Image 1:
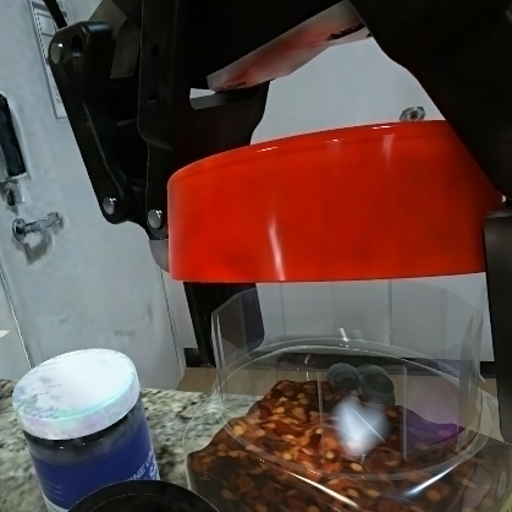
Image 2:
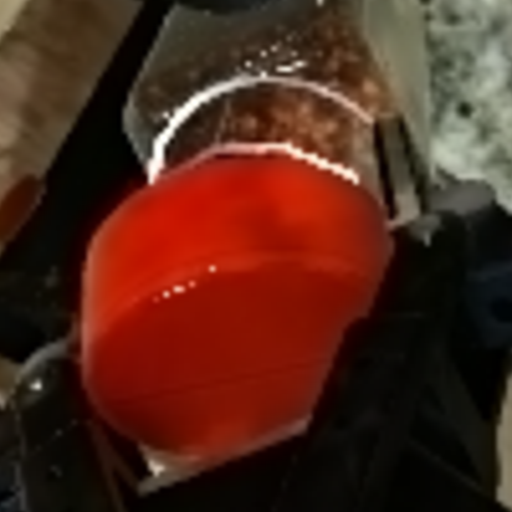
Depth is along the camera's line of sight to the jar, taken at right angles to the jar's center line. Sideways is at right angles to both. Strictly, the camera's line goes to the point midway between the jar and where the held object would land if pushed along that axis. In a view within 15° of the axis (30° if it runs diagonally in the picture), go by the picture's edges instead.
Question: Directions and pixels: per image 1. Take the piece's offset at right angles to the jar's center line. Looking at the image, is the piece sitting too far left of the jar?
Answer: Yes
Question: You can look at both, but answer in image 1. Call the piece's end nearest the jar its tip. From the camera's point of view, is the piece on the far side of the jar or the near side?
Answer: The near side
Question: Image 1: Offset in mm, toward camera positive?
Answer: 5 mm
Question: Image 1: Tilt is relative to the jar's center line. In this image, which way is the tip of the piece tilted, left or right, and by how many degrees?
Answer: Left, 2.5 degrees
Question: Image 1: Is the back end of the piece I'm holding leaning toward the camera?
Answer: No.
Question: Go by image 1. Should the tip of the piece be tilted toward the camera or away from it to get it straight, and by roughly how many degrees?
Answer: Away from the camera, 17.0°
